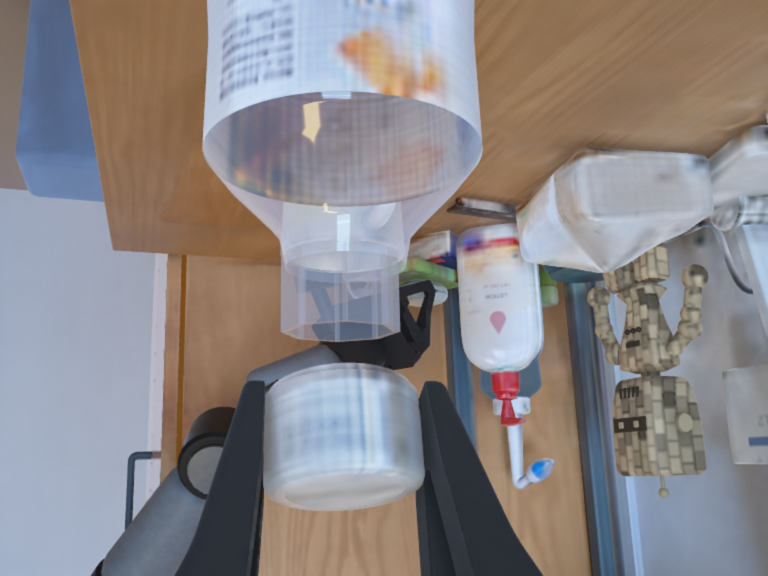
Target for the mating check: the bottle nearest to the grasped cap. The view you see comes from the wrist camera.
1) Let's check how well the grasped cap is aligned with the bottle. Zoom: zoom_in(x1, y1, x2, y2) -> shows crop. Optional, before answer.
zoom_in(190, 266, 500, 576)
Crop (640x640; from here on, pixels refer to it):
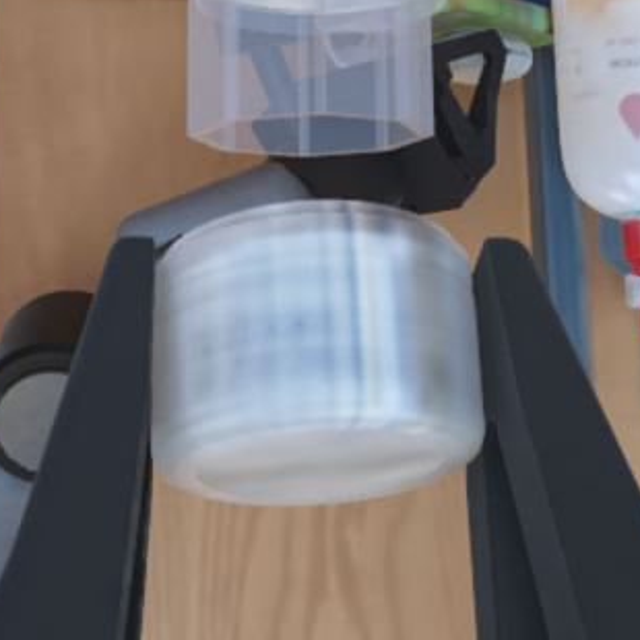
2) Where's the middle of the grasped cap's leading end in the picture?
x=309, y=258
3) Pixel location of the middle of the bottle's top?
x=311, y=136
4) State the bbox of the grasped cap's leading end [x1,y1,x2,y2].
[161, 194, 455, 312]
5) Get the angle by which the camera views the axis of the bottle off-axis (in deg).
79.6°
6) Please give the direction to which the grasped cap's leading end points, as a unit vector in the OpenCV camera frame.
[-0.08, -0.86, 0.51]
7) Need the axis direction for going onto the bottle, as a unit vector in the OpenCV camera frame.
[-0.03, -0.97, 0.24]
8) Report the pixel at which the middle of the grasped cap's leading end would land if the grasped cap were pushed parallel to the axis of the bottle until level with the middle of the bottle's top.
x=307, y=124
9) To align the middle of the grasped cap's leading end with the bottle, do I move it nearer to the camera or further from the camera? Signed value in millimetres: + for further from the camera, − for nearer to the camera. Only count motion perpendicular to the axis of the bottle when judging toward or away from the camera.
+6.0
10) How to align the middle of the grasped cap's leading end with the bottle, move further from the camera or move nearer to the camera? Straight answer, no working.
further
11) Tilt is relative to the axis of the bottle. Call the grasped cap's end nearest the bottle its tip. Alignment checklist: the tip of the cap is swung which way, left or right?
left
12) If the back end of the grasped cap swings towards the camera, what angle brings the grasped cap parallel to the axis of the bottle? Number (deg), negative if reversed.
-17.1
